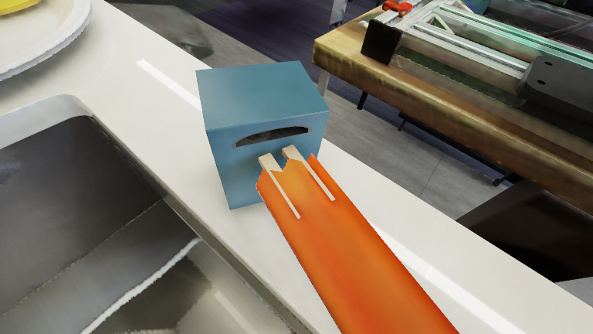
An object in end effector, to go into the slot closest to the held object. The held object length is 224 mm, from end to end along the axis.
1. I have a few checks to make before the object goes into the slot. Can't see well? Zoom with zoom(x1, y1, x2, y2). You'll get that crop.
zoom(170, 30, 470, 330)
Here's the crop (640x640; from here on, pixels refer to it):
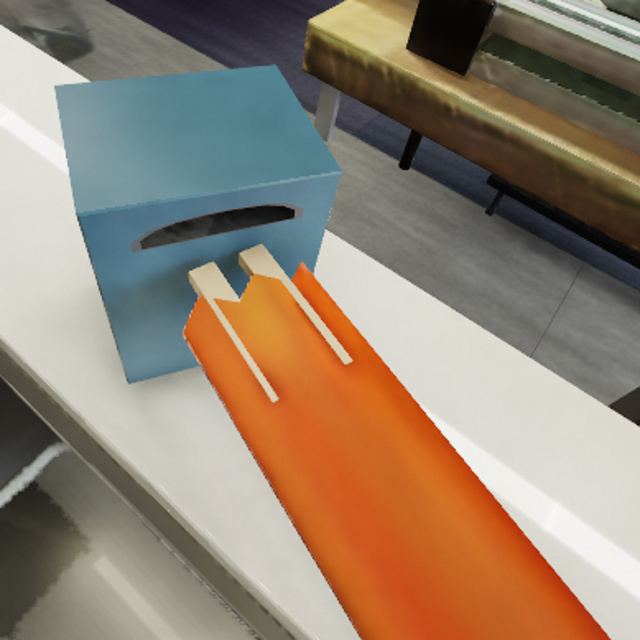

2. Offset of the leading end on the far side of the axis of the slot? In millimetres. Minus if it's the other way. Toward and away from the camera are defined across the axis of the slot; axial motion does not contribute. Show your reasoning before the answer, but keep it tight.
Leading end at [225, 261], slot at [220, 222]
Gap along the axis ≈ 1.5 mm
Pushed straight in, it lands at [223, 255]
Its miss has a component of 31.5 px away from the camera
Scale that way ≈ 3.69 px/mm
Offset = 31.5 / 3.69 = 8.5 mm
Answer: 8.5

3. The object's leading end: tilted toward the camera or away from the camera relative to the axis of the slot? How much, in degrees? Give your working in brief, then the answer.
If it were straight, the object would be seen about 53° from end-on
It's seen about 56° from end-on
Its tail end leans 56 - 53 = 3° away from the camera, so its leading end points toward the camera
Answer: 3° toward

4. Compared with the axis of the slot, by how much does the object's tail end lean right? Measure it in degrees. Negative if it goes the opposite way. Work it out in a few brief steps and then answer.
Leading end at [225, 261]
50 mm back along its center line: [407, 518]
If it were straight, that would be at [336, 558]
The difference has a component of 81.6 px right
At about 7.7 px/mm, that's 81.6 / 7.7 = 10.6 mm
Its tail end leans asin(10.6 / 50) = 12° that way, so its leading end points left
Answer: 12
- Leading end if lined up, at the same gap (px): [223, 229]
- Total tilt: 13°
